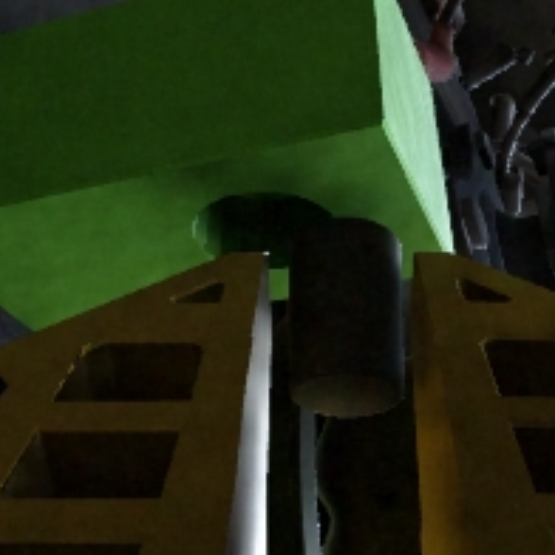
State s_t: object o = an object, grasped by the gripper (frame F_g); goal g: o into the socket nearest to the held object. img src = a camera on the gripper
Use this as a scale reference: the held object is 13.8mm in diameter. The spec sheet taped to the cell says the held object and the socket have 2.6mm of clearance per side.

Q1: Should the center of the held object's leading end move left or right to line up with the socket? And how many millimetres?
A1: left, 9.9 mm
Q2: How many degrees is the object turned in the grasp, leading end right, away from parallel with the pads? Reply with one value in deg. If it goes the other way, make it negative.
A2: 0
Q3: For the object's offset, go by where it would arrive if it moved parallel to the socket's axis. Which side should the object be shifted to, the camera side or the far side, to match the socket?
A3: The far side, 2.4 mm.
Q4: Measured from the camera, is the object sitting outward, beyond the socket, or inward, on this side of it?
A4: Inward
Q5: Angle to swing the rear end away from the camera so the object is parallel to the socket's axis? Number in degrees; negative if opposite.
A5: 1
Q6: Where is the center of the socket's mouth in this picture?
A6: (266, 232)
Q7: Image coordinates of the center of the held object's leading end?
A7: (344, 245)
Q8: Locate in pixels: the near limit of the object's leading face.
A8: (346, 214)
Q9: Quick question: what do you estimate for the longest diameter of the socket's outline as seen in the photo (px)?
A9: 147 px
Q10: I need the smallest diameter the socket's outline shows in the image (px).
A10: 77 px
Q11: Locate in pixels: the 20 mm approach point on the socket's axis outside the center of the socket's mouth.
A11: (258, 395)
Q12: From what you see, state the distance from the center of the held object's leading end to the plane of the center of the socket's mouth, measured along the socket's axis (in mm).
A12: 3.1 mm
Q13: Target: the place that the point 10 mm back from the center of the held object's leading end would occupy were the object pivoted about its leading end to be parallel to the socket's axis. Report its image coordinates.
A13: (346, 324)
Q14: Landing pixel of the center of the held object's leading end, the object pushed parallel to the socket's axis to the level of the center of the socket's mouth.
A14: (343, 223)
